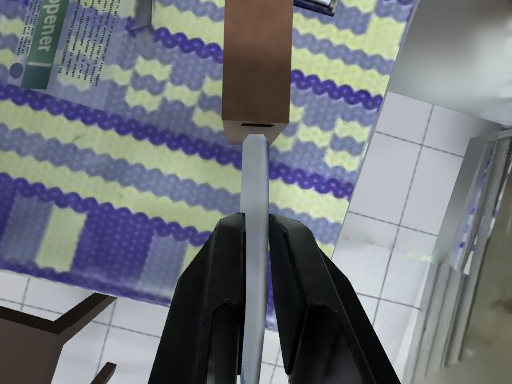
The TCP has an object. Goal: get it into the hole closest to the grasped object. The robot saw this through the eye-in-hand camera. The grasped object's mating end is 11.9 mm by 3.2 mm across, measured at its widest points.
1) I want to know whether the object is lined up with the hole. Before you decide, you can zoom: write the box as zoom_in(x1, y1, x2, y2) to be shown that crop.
zoom_in(180, 100, 350, 270)
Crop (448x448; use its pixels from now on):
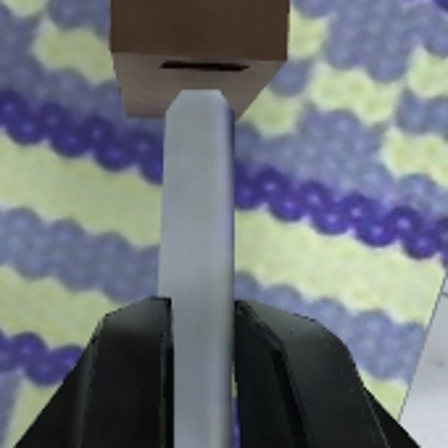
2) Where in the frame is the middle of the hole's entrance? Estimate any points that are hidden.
x=204, y=66
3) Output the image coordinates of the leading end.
x=200, y=91
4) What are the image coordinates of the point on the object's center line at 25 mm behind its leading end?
x=196, y=251
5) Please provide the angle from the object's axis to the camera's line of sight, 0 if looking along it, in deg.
72
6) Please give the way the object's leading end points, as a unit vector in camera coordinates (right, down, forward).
[0.03, -1.00, 0.09]
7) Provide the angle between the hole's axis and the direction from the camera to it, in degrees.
77
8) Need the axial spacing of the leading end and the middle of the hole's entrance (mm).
3.1
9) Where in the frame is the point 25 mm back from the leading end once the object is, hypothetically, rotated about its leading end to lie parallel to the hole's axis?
x=195, y=252
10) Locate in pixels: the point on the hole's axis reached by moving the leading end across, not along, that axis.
x=203, y=87
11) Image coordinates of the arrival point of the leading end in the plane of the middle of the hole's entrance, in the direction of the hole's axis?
x=201, y=71
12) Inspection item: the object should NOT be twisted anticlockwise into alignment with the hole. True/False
True
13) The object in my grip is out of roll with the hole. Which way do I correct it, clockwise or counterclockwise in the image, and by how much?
Clockwise, by 11°.
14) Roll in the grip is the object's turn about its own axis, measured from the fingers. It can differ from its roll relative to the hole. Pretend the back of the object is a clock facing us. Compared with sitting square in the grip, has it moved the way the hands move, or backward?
It has moved backward, 11°.
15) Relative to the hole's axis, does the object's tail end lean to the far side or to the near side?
Near side
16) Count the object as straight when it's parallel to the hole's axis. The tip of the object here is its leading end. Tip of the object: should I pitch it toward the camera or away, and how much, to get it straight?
Toward, 7°
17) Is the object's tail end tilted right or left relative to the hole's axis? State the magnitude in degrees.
0 degrees
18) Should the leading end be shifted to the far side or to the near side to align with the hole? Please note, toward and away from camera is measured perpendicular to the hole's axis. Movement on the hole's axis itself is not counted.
Near side
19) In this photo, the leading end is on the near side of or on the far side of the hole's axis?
Far side
